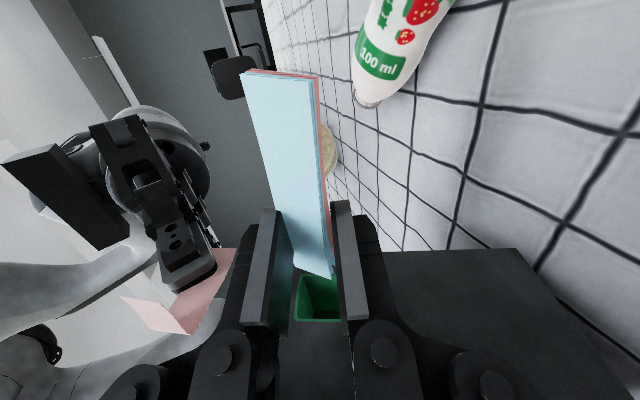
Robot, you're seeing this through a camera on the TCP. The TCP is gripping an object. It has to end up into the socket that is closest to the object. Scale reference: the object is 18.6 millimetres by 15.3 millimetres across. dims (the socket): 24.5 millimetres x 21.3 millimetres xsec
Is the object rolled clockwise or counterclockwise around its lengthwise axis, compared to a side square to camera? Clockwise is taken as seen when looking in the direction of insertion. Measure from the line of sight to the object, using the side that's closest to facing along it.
clockwise
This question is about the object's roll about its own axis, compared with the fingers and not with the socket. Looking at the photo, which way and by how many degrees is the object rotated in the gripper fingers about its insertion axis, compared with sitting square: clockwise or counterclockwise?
clockwise, 24.7°
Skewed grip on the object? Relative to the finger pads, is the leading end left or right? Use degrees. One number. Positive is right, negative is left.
-0.4
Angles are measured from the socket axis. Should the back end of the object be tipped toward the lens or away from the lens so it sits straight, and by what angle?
Away from the lens, 9.1°
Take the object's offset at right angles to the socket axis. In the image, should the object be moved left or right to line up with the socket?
Left
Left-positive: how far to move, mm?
2 mm
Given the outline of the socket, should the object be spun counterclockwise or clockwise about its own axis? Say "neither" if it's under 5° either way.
counterclockwise
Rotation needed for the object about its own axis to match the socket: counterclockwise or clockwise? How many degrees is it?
20.4° counterclockwise
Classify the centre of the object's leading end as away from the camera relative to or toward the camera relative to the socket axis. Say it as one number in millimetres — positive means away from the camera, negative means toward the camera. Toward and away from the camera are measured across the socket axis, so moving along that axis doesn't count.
7
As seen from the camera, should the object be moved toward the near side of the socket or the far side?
near
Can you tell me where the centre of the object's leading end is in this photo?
(318, 257)
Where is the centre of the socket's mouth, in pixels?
(323, 295)
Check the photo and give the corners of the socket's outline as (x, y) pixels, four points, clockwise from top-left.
(301, 276), (348, 275), (349, 319), (294, 318)
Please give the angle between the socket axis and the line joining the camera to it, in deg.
29.1
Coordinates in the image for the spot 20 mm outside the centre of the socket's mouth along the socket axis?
(317, 271)
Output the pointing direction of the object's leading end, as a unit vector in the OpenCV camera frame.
[0.11, 0.67, 0.73]
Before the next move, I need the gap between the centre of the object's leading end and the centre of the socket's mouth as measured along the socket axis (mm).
20
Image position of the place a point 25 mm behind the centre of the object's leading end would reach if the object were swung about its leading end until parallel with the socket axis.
(309, 216)
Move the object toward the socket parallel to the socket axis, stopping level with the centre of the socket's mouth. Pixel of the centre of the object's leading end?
(324, 282)
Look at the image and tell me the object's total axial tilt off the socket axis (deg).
9.1
